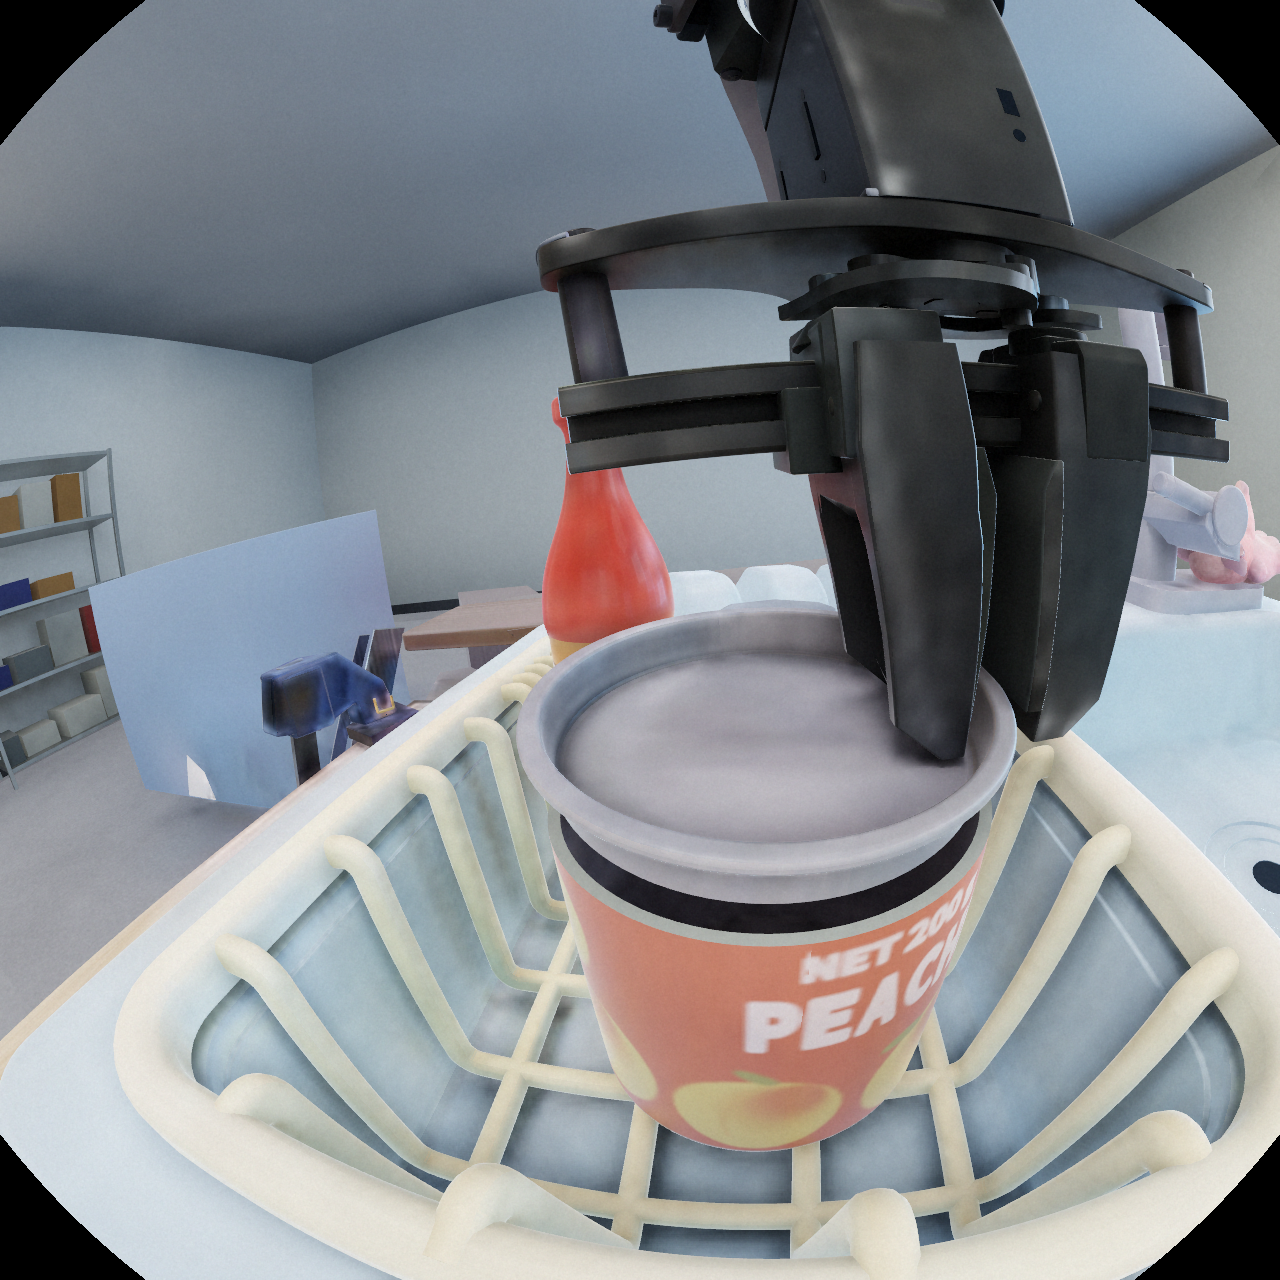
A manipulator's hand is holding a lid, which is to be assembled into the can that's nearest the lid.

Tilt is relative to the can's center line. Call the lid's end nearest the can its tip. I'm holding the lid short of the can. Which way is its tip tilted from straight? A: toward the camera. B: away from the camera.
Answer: B
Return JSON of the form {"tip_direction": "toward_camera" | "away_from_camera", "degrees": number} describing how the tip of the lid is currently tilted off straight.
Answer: {"tip_direction": "away_from_camera", "degrees": 6}
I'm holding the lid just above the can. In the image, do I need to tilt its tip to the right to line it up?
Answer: Yes
